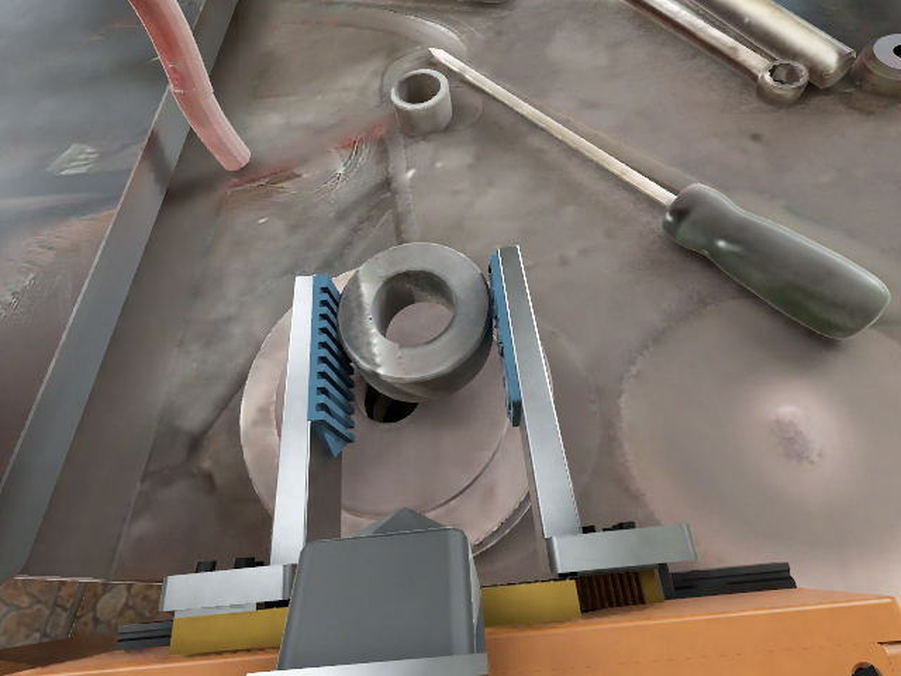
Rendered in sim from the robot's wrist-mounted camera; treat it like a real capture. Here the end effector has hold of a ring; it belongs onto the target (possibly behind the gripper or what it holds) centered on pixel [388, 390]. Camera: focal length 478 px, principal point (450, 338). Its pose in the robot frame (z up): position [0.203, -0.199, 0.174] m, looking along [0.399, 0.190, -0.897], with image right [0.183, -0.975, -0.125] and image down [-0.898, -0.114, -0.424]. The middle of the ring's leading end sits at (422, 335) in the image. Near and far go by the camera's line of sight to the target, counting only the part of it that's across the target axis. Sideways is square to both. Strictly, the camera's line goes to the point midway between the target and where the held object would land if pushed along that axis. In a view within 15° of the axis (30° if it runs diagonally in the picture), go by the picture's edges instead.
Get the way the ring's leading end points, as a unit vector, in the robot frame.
[-0.01, 0.02, -1.00]
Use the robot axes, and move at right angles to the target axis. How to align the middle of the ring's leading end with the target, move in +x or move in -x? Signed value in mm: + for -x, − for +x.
12.9
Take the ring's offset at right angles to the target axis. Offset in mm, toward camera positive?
-2.0 mm
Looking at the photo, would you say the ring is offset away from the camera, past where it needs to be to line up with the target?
Yes
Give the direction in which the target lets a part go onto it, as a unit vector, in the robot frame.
[0.00, 0.00, -1.00]
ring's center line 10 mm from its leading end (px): (417, 319)
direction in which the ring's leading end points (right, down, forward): [0.11, 0.43, 0.90]
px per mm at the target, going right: 3.0
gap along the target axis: 19.0 mm
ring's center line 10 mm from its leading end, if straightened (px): (416, 320)
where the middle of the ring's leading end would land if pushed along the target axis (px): (432, 359)
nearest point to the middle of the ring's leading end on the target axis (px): (373, 369)
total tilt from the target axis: 1°
